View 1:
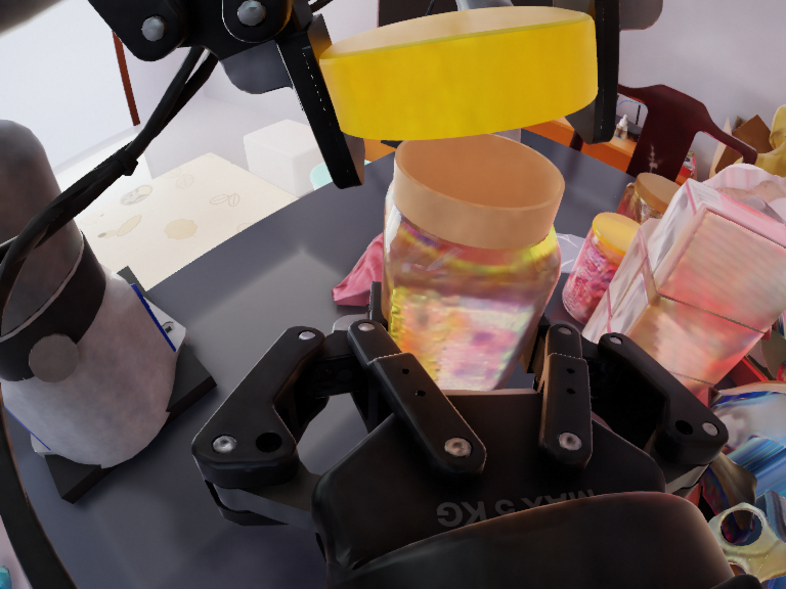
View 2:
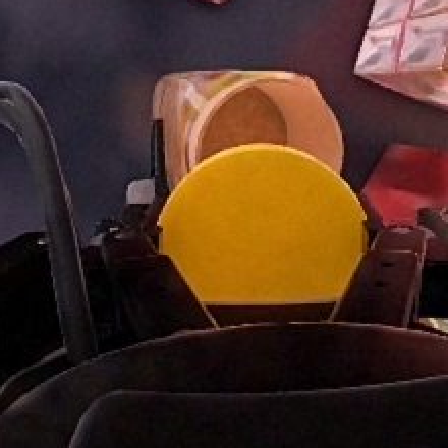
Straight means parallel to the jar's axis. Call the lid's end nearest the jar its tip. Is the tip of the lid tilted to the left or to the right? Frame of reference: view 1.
The tip is tilted to the right.
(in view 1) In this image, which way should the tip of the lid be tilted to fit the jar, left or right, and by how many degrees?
Left, 16 degrees
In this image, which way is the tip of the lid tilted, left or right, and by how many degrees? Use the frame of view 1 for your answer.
Right, 16 degrees
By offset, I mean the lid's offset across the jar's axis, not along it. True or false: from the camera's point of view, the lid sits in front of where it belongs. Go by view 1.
True
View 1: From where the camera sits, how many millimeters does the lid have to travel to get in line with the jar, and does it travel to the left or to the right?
7.6 mm, to the right
